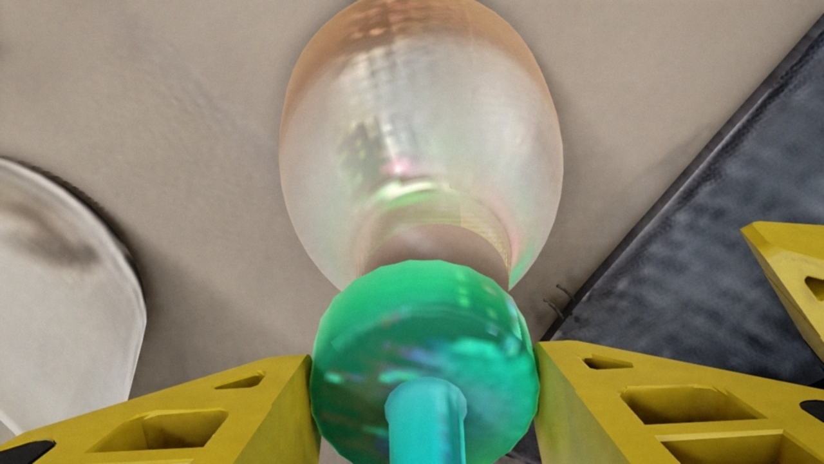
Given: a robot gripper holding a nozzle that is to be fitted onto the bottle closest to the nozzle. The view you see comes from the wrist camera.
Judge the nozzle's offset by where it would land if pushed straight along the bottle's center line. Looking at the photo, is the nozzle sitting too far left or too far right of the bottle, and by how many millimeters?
Too far left, 3.0 mm
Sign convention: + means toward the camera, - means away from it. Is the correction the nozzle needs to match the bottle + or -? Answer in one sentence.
The correction is +.
